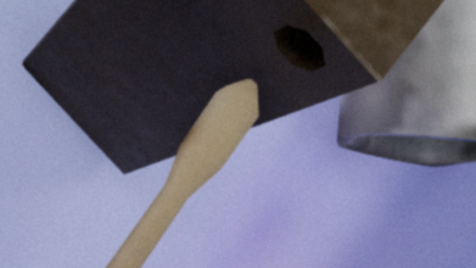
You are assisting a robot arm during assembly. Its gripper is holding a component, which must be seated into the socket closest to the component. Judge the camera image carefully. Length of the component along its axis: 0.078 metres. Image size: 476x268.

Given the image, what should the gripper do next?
Swing the component's rear end 6° left and 10° away from the camera, pivoting on its leading end. Shift the component 1.2 mm right and 5.8 mm towards the camera. Then guide it straight in.
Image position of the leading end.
x=250, y=84
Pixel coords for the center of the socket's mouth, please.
x=299, y=48
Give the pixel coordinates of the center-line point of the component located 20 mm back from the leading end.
x=152, y=226
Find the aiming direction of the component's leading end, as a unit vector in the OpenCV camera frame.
[0.53, -0.62, 0.58]
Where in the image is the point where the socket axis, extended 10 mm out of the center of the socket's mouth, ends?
x=240, y=115
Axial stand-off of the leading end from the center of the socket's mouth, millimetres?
3.3 mm
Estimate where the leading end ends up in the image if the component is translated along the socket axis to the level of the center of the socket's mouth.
x=268, y=65
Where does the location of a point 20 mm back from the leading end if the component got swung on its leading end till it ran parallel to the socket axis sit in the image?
x=126, y=223
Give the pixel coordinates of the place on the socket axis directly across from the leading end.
x=280, y=69
